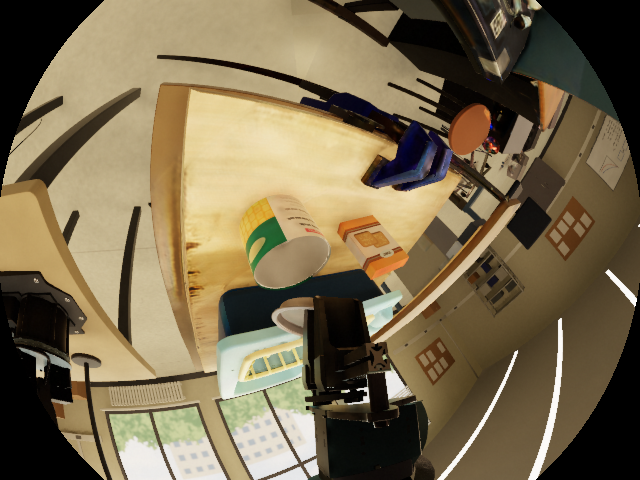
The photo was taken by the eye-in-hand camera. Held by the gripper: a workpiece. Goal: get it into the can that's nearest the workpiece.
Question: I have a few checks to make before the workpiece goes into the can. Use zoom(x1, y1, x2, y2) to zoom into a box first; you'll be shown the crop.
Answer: zoom(200, 210, 400, 410)
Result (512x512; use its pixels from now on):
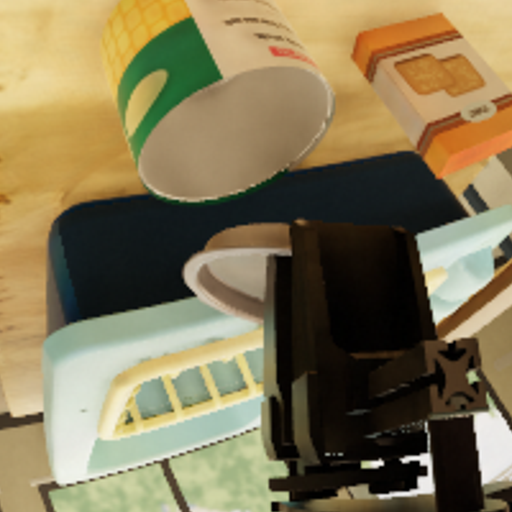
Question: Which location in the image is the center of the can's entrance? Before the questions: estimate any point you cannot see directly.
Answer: [238, 139]
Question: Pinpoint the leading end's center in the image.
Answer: [306, 271]
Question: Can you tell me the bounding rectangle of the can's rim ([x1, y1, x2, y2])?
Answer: [141, 64, 329, 199]
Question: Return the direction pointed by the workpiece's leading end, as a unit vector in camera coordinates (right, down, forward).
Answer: [0.14, -0.73, 0.67]
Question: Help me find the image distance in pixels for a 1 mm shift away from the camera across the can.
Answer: 1.8
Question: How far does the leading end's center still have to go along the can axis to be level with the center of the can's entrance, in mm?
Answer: 46 mm
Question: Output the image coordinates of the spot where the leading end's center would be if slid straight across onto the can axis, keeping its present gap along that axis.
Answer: [303, 265]
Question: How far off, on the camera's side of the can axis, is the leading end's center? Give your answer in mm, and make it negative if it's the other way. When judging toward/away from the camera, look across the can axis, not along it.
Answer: -5
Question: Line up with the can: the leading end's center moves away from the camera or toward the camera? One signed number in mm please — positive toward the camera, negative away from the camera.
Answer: 5
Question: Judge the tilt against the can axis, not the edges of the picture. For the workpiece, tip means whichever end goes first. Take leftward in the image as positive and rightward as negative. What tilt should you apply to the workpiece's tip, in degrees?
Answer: 33°
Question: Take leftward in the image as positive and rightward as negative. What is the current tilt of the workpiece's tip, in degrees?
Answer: -33°
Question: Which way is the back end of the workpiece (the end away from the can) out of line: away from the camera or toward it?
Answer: Toward it
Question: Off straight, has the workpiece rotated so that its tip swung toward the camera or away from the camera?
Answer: Away from the camera
